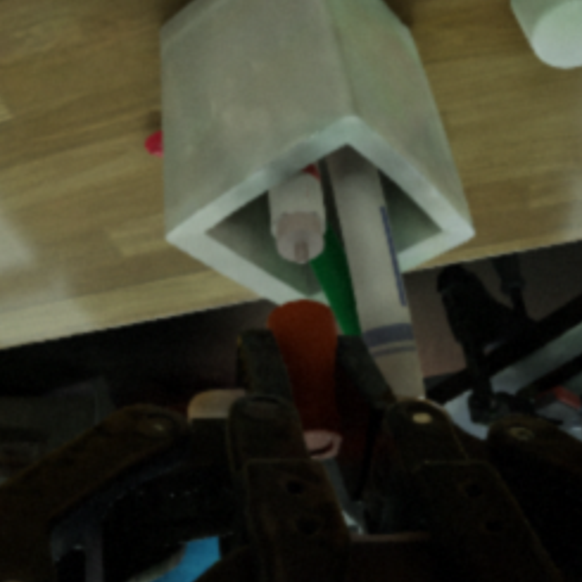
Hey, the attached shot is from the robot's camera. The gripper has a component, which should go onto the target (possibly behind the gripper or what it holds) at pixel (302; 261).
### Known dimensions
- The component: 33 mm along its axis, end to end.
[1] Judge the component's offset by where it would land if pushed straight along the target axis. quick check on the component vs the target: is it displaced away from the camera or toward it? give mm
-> toward the camera, 3.6 mm
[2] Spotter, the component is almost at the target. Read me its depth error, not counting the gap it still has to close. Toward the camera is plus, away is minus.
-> +3.6 mm
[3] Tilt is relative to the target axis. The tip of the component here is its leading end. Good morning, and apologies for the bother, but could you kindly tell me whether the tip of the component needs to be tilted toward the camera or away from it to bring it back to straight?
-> Toward
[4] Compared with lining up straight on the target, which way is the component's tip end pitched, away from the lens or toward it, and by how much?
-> Away from the lens, 7°
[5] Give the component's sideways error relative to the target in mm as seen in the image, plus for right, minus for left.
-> -2.1 mm
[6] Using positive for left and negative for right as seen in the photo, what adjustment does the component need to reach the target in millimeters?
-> -2.1 mm
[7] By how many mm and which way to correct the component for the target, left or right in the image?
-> 2.1 mm right
